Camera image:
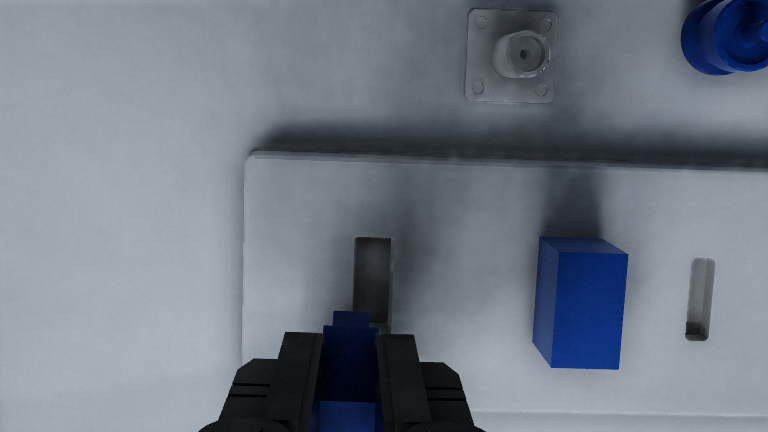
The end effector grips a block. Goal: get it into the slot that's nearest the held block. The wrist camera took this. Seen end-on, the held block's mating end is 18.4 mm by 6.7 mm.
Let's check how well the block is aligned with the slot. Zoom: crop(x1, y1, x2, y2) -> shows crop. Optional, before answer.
crop(230, 160, 500, 430)
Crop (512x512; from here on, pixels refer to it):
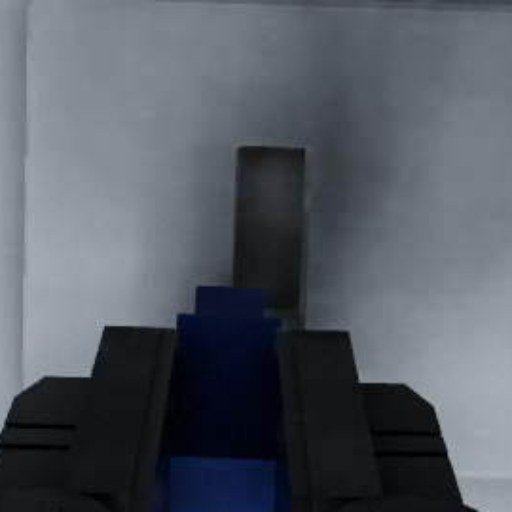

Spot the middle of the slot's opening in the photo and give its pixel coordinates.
(270, 242)

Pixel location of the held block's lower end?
(226, 370)

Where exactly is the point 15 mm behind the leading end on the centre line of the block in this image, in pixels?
(223, 445)

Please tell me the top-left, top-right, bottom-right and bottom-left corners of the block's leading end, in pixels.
(196, 285), (264, 288), (254, 452), (189, 450)

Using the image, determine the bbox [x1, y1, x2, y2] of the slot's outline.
[232, 148, 308, 334]

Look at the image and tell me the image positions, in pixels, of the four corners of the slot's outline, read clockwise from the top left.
(234, 148), (308, 149), (305, 334), (232, 334)

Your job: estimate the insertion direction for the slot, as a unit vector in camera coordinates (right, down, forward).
[-0.05, -0.15, 0.99]

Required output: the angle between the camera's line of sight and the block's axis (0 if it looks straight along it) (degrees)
27

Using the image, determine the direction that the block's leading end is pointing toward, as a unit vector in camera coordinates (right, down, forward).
[-0.02, -0.31, 0.95]

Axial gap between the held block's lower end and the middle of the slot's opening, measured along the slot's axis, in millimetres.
Unclear from nearly end-on: roughly 0 to 11 mm. A look from the side would help.

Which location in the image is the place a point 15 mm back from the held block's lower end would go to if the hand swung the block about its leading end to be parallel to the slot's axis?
(227, 419)

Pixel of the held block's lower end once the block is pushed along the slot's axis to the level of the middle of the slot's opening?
(225, 362)

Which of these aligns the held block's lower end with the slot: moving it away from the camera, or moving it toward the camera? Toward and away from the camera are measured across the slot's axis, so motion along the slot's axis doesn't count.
Toward

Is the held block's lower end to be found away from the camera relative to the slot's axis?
Yes

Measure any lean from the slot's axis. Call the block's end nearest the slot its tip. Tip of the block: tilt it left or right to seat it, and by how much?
Left by 2°

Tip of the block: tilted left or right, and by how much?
Right by 2°

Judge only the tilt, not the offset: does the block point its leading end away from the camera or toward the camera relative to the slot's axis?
Toward

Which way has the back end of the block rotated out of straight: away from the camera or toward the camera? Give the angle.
Away from the camera, 10°

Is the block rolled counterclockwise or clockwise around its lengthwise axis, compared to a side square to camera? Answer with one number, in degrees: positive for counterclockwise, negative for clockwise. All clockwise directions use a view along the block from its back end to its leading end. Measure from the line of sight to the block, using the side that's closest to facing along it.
-1

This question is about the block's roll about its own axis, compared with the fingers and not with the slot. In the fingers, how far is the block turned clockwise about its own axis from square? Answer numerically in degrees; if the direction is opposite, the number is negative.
1

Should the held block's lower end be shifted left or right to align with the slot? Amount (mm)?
5.5 mm right

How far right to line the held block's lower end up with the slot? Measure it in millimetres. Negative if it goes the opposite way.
5.5

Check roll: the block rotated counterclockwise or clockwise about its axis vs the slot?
Clockwise
